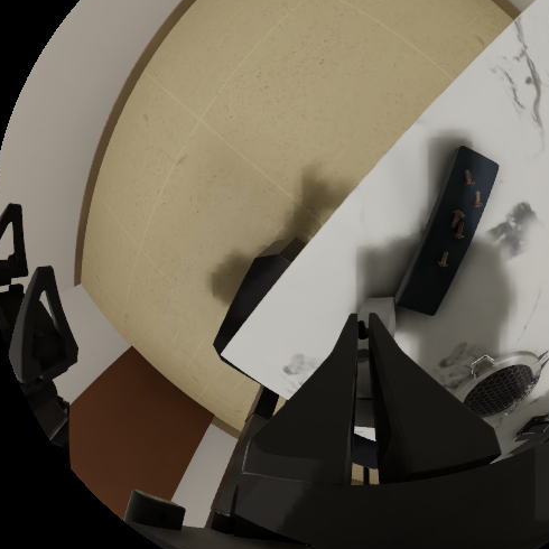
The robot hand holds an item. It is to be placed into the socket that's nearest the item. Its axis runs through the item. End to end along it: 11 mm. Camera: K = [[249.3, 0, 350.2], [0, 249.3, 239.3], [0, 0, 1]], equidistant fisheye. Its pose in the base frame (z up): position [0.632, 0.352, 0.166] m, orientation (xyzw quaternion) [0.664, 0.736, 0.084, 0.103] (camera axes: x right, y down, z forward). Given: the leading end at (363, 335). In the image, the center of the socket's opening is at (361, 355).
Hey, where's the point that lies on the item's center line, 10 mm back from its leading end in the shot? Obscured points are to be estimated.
(360, 322)
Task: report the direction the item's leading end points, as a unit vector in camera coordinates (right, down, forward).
[0.15, 0.82, 0.56]
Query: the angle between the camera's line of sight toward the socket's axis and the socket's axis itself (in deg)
49
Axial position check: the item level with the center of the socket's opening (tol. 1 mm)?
No
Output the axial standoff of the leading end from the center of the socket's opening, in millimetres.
18.7
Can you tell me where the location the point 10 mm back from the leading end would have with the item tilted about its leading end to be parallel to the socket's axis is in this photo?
(360, 317)
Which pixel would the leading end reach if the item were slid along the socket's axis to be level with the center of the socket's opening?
(368, 363)
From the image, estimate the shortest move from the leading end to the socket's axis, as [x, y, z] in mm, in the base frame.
[0.8, -3.3, -6.9]
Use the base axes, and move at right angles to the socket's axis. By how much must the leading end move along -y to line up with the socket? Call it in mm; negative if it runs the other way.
3.3
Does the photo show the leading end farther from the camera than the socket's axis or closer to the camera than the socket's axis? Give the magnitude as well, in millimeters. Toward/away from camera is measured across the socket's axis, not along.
7.2 mm closer
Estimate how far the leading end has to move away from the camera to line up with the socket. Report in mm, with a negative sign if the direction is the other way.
7.2
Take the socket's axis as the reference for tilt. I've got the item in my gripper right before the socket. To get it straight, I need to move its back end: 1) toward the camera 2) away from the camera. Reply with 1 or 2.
2
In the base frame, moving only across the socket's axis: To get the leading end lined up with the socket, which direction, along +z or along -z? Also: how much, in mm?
6.9 mm -z
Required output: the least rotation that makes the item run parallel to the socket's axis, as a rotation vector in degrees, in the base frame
[5, -19, 0]
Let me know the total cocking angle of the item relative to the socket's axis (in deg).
19
